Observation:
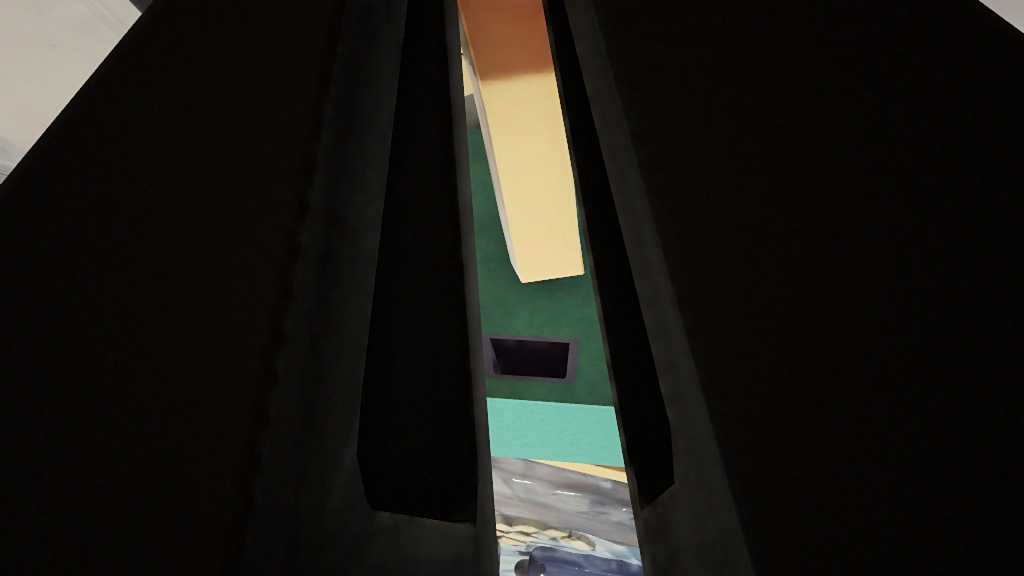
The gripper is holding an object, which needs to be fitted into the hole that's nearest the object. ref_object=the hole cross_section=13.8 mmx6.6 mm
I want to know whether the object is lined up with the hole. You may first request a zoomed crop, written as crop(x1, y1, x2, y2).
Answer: crop(380, 60, 750, 430)
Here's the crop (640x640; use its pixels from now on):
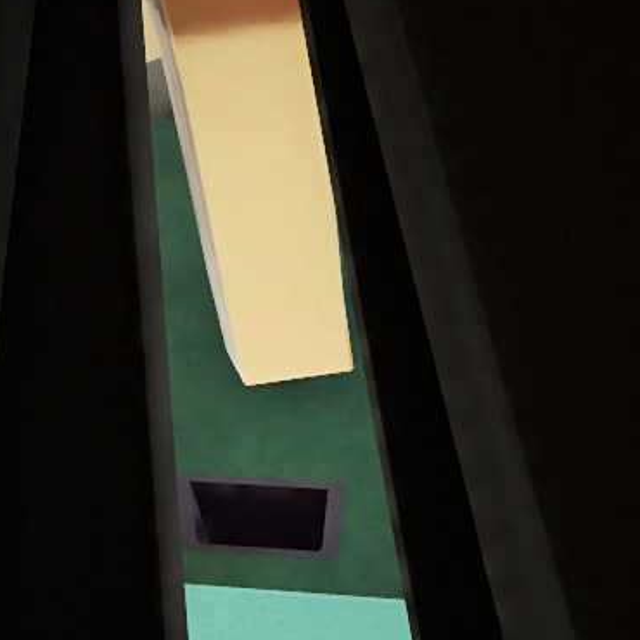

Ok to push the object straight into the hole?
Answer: No. Tilt the object's tail end 6 deg away from the viewer, pivoting on its leading end. Roll it 12 deg clockwise, as seen from its tail end. Shift the object 6.4 mm to the left and 7.3 mm toward the viewer. Then guide it straight in.
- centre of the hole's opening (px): x=254, y=515
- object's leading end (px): x=289, y=360
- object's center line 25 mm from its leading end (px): x=262, y=224
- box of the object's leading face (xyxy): [229, 333, 352, 386]
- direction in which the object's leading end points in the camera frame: [0.12, 0.39, 0.91]
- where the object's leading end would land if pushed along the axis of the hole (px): x=303, y=436
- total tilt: 6 deg
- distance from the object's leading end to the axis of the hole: 9.7 mm
